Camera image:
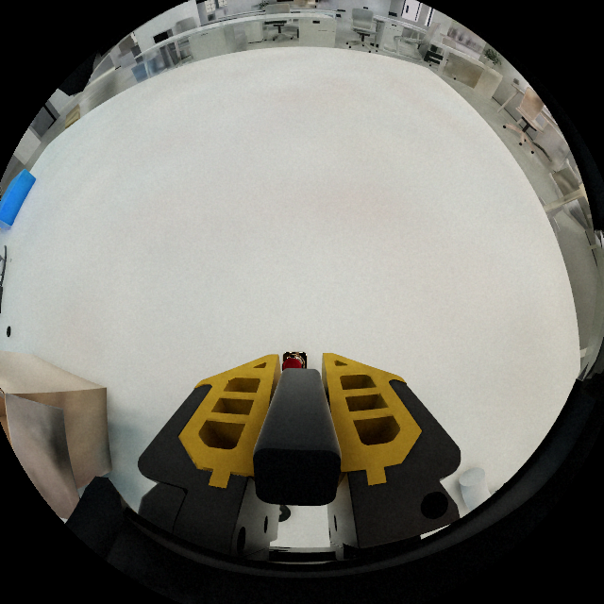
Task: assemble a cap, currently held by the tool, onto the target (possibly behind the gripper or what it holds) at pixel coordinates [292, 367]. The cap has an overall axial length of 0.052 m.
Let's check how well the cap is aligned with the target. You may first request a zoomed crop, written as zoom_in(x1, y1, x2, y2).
zoom_in(240, 350, 340, 450)
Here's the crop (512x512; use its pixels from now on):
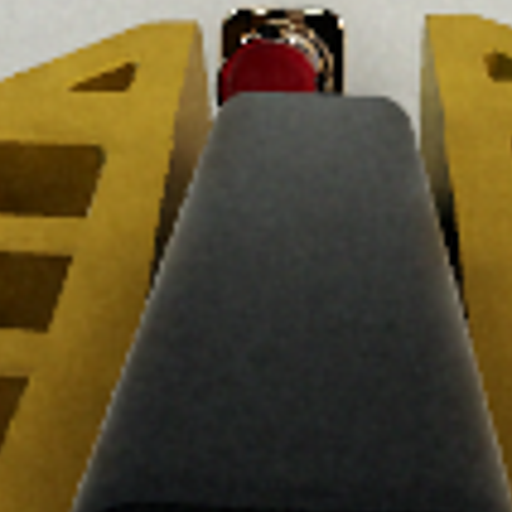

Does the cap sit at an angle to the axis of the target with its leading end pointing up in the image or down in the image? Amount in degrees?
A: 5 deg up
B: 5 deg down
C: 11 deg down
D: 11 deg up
D

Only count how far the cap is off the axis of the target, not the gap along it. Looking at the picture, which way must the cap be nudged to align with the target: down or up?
Up

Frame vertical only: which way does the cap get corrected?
Toward the top

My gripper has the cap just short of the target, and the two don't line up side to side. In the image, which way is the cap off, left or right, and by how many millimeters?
Right, 3.4 mm

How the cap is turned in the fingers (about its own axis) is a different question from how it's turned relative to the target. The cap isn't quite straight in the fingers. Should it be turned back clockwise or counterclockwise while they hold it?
It should be turned back counterclockwise, 3 degrees.

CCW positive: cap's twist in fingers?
-3°

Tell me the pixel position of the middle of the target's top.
(269, 88)

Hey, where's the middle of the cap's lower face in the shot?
(311, 187)

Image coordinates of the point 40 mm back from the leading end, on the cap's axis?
(298, 486)

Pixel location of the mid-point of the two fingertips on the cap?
(312, 50)

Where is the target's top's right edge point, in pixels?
(326, 88)

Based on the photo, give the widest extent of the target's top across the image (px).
113 px

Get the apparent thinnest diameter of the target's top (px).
109 px

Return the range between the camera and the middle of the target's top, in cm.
9.6 cm

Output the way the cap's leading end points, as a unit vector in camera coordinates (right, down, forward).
[0.01, 0.04, 1.00]

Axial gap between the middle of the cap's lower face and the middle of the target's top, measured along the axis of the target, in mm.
Can't tell exactly when looking along the axis: about 7 to 18 mm. A look from the side would help.

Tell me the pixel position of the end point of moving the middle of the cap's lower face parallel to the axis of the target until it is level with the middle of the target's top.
(311, 171)
